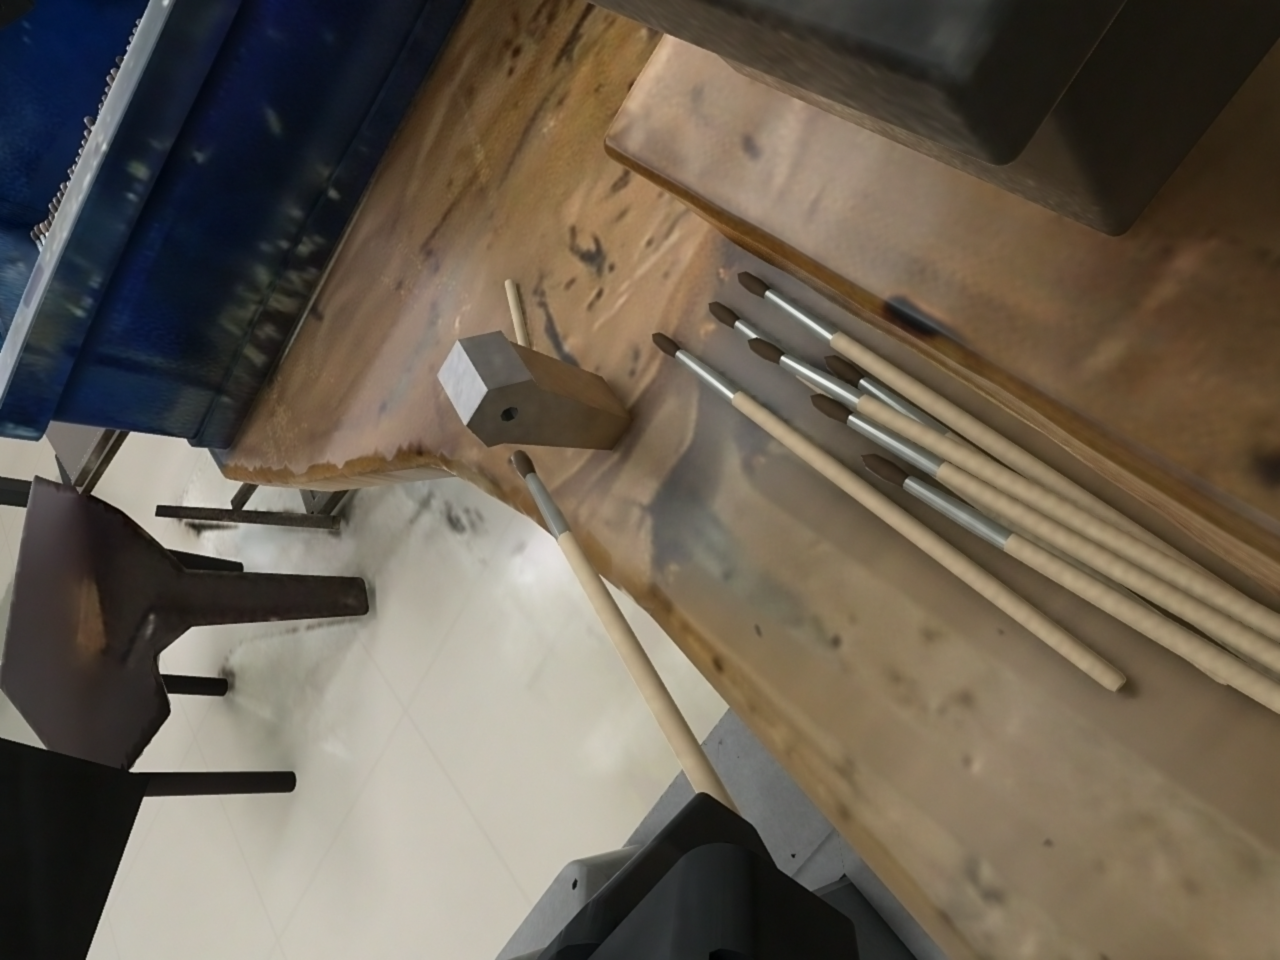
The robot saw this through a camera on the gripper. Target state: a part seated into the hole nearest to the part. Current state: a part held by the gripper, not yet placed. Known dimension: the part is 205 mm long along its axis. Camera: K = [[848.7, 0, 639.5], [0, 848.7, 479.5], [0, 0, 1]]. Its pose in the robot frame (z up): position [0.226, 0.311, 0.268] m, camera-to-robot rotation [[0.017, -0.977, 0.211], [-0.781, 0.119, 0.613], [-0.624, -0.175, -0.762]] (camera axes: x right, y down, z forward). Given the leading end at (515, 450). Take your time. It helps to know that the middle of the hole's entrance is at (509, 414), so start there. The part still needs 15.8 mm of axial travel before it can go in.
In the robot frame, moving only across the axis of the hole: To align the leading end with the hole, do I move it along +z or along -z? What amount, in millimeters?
-z, 2 mm

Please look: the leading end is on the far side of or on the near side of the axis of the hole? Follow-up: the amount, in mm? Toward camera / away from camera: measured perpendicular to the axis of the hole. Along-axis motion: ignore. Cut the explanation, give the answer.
0 mm

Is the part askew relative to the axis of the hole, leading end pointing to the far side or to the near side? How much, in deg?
far side, 15°

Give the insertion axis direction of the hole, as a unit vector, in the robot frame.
[0.78, 0.63, 0.00]

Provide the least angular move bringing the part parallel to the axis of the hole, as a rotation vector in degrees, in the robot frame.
[8, -10, -8]

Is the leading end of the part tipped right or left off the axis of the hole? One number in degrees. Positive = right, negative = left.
0

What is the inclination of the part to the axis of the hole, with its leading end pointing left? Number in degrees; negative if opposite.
0

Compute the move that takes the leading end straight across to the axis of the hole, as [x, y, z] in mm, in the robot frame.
[2.6, -3.2, -2.2]
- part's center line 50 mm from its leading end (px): (563, 533)
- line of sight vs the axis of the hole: 48°
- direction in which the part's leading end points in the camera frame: [-0.40, -0.53, 0.75]
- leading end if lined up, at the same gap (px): (527, 443)
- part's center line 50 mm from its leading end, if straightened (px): (578, 556)
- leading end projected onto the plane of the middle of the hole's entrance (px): (498, 421)
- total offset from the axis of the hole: 5 mm
